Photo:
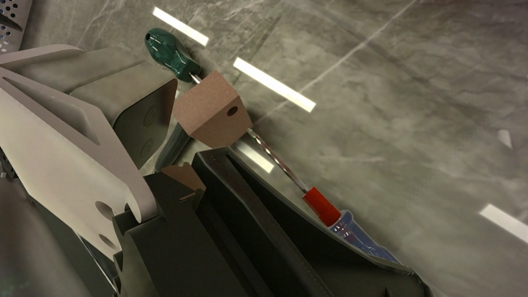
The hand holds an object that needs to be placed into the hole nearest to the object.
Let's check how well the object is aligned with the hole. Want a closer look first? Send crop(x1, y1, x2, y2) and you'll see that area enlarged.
crop(200, 60, 300, 160)
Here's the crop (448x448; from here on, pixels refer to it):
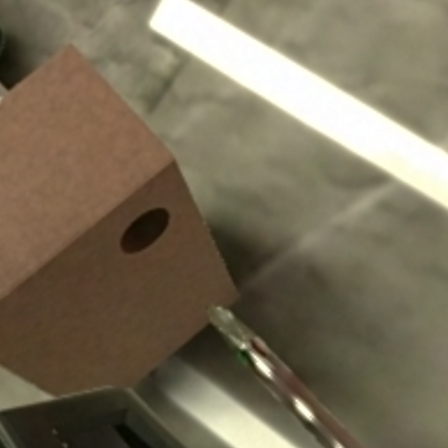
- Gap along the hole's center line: 16 mm

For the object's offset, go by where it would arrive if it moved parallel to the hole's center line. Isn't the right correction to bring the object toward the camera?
Yes

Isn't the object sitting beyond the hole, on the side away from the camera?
Yes
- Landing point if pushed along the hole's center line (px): [150, 239]
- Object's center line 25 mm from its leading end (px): [313, 416]
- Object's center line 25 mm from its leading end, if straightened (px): [309, 421]
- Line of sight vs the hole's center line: 62°

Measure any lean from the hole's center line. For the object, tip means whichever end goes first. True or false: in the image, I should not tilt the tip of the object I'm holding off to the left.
True

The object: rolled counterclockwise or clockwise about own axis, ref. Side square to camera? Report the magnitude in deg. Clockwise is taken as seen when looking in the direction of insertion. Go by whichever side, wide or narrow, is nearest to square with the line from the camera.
Unclear from this view: somewhere between 13° clockwise and 27° counterclockwise. A closer look or another angle would help.
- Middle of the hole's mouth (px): [145, 231]
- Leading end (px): [208, 305]
